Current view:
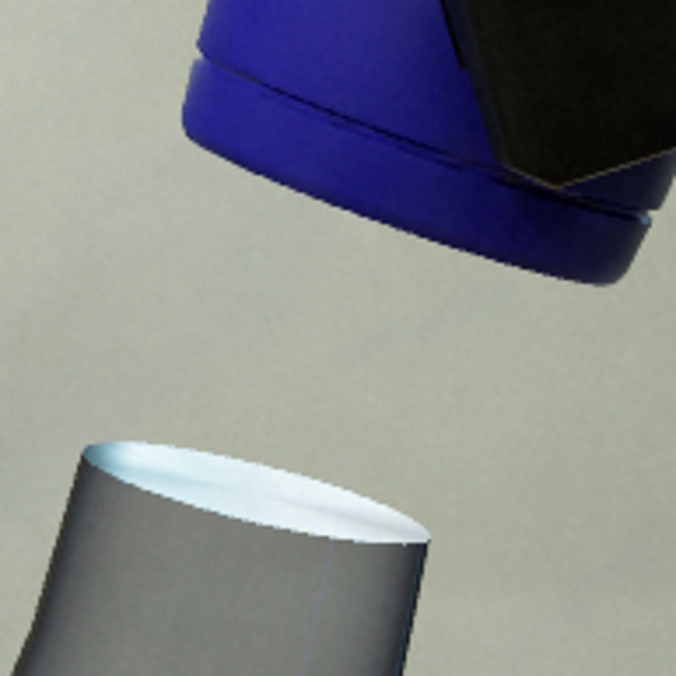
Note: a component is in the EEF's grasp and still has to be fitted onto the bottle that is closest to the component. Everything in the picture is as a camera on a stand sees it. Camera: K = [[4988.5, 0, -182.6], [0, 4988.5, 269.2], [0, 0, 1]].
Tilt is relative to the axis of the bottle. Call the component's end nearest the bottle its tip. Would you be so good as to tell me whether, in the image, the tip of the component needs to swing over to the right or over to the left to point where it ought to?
It needs to swing 6° over to the right.
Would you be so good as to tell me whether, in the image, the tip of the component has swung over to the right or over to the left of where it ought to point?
It has swung 6° over to the left.
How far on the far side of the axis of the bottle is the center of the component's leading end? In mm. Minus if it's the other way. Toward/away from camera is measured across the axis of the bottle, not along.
-6.9
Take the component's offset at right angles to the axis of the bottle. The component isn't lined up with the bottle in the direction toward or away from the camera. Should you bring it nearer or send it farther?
Farther
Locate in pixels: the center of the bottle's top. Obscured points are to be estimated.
(256, 491)
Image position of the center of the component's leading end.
(398, 207)
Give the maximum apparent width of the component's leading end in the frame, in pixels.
475 px
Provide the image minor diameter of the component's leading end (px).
42 px
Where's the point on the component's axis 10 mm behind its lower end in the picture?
(452, 55)
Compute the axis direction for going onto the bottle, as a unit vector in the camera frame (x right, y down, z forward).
[-0.22, 0.97, 0.13]
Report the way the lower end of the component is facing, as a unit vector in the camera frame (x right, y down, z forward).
[-0.32, 0.94, 0.14]
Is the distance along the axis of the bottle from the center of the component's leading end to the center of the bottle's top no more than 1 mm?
no
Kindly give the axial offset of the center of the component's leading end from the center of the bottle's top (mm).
20.4 mm
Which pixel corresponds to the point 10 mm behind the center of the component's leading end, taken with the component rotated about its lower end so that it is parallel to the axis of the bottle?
(436, 50)
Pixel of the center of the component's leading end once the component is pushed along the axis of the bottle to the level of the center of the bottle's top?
(320, 524)
